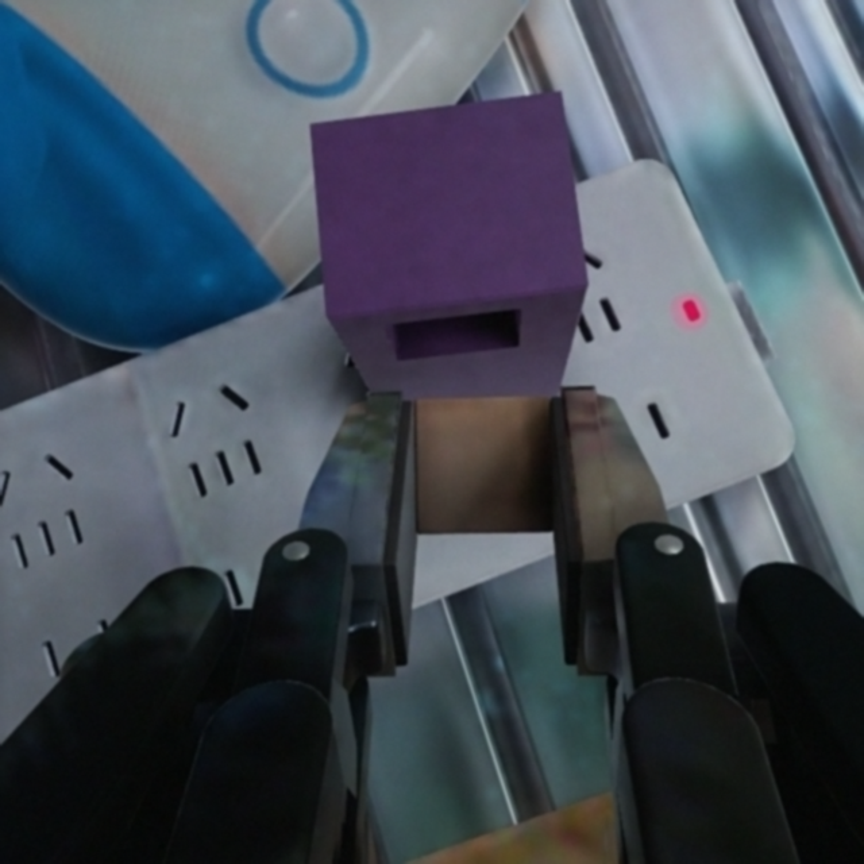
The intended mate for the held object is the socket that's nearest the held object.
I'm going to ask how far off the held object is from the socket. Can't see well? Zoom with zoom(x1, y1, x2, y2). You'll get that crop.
zoom(230, 170, 650, 590)
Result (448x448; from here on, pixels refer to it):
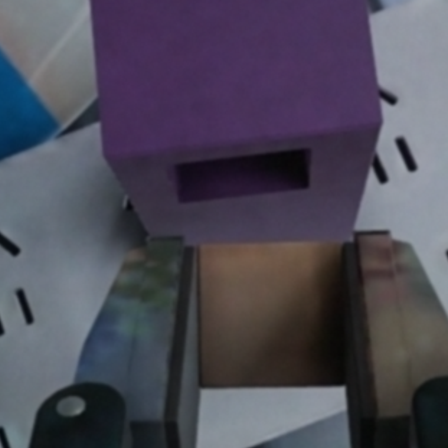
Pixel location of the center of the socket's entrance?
(240, 177)
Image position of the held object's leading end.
(269, 250)
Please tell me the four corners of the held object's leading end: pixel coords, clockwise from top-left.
(196, 243), (342, 240), (334, 256), (207, 259)
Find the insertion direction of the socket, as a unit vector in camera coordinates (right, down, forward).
[-0.10, -0.98, 0.19]
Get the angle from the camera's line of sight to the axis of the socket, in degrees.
73.5°
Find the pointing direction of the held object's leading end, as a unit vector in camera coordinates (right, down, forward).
[-0.01, -1.00, 0.09]
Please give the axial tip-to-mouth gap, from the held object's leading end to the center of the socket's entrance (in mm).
12.4 mm
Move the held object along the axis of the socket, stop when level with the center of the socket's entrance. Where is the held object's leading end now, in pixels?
(260, 167)
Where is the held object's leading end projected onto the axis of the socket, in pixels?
(249, 258)
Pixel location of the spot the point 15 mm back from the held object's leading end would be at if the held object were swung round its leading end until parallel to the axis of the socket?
(281, 353)
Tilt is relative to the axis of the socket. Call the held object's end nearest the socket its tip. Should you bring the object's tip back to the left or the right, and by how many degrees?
The left, 5.3°
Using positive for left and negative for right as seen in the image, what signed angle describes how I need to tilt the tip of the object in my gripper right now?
5.3°
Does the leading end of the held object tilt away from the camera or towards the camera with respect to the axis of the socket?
Towards
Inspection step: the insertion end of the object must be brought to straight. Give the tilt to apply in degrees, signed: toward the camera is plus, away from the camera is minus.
-5.6°
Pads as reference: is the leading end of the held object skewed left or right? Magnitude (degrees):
Right, 0.3°
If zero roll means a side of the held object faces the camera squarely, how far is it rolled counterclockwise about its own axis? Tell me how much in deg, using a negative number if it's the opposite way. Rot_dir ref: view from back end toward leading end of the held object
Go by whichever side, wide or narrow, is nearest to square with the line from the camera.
+0.6
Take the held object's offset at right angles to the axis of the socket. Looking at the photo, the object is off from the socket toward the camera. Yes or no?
Yes
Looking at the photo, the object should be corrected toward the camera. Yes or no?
No
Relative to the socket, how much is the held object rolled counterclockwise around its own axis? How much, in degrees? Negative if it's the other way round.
0.0
